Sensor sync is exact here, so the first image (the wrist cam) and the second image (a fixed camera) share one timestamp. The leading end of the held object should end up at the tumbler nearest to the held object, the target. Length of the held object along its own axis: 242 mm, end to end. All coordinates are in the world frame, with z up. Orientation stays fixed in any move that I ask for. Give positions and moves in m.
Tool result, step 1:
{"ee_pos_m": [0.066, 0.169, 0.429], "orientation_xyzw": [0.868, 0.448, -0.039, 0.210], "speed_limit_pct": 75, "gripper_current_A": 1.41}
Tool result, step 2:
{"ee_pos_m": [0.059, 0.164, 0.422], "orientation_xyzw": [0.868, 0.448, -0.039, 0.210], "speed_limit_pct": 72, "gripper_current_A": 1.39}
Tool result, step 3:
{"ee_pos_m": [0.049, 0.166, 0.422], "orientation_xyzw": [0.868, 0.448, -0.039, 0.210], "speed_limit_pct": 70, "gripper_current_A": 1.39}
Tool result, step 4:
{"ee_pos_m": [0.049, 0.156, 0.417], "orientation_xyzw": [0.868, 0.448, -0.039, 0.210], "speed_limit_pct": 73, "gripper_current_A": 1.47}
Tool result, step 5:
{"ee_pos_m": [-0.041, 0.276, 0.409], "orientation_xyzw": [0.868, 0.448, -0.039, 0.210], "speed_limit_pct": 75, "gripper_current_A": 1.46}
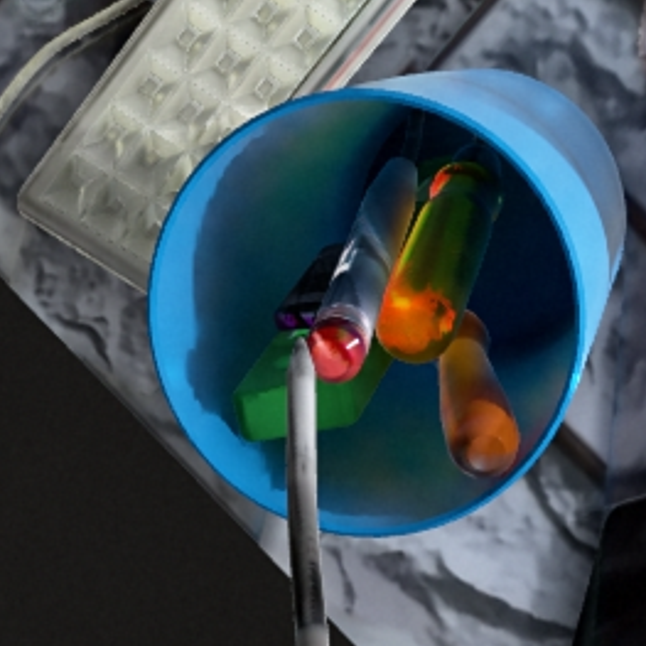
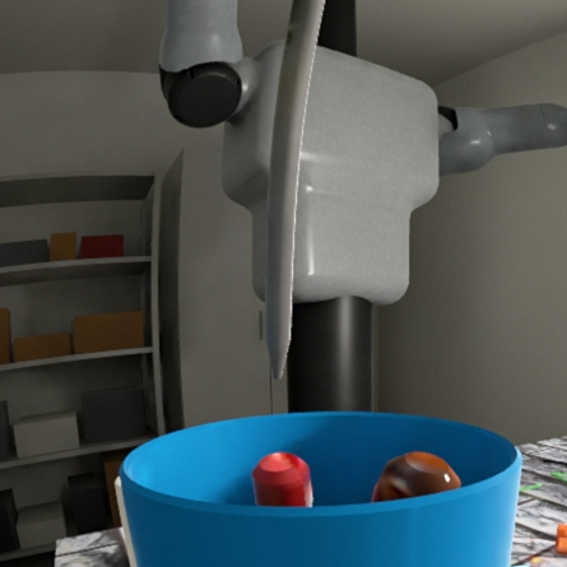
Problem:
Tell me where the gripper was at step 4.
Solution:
[0.049, 0.156, 0.417]

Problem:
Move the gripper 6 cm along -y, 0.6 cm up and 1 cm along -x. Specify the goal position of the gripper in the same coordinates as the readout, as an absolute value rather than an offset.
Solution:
[-0.051, 0.216, 0.415]
